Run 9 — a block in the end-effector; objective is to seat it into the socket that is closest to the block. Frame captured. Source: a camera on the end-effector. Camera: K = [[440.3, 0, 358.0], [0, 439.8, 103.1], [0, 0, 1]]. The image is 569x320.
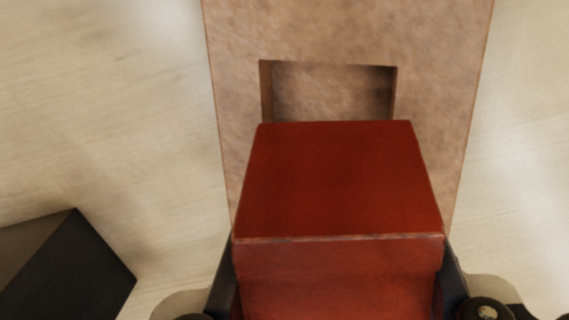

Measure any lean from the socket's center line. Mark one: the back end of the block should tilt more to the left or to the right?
left
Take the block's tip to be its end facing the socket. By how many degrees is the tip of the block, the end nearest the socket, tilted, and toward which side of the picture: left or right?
6° to the left
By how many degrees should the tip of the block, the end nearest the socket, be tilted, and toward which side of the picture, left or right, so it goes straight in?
6° to the right
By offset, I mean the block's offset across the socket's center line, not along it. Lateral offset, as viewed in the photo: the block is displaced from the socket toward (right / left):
Right
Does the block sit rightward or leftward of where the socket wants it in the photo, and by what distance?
Rightward, 6 mm
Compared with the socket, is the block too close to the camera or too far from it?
Too far
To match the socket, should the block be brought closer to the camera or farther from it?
Closer
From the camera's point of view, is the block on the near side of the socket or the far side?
The far side.
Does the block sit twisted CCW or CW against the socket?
It sits twisted 2° CCW.
